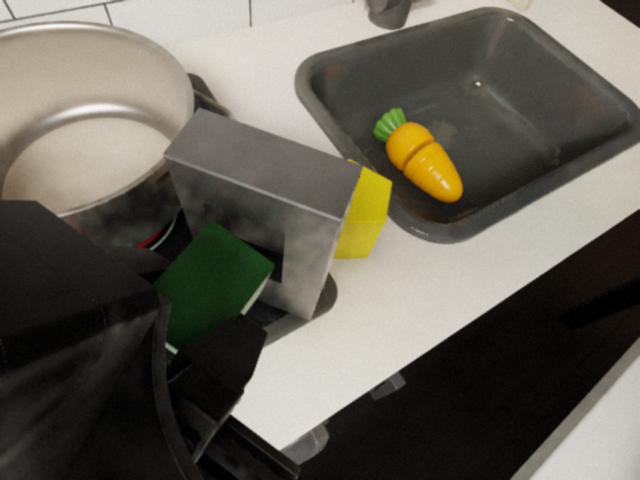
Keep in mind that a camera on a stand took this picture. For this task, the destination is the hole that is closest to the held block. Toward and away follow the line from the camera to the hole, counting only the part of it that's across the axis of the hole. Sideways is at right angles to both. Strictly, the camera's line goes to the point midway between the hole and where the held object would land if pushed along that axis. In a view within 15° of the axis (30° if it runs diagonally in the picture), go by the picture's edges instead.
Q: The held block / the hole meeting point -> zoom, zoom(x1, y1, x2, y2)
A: zoom(110, 140, 370, 400)
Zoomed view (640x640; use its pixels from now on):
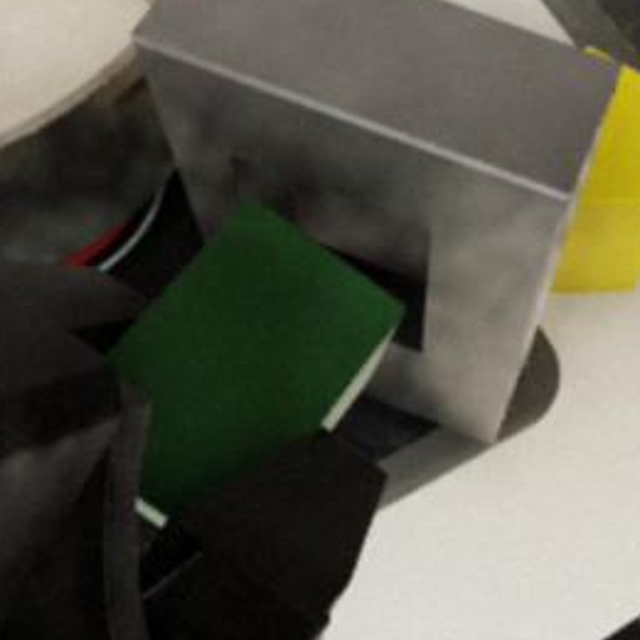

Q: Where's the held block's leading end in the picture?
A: (319,295)

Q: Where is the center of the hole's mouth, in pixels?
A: (337,266)

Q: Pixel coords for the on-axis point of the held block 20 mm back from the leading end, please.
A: (232,402)

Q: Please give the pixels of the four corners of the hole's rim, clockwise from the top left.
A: (229,154), (431,230), (422,353), (266,293)

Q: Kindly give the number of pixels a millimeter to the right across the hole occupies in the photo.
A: 6.6

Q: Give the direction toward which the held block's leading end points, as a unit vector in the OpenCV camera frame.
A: [0.52, -0.73, 0.45]

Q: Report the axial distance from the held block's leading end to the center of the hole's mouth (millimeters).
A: 5.5

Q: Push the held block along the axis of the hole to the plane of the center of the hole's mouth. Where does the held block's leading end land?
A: (334,266)

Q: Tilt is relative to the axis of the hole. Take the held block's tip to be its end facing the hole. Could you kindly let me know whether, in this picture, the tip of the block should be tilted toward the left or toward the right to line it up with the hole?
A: The tip should be tilted toward the left.

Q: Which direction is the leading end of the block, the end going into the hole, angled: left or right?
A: right

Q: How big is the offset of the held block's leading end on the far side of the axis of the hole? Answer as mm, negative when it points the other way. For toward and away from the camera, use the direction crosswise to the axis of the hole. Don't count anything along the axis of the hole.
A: +0.4

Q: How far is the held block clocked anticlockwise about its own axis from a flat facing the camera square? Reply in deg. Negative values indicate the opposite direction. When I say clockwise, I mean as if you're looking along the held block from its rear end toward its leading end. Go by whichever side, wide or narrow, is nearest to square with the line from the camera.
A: +8.0

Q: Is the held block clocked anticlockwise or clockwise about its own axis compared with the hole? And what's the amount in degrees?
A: 11.0° clockwise

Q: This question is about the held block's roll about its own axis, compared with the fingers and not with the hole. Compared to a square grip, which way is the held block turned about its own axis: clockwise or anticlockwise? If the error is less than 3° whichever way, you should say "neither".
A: Clockwise
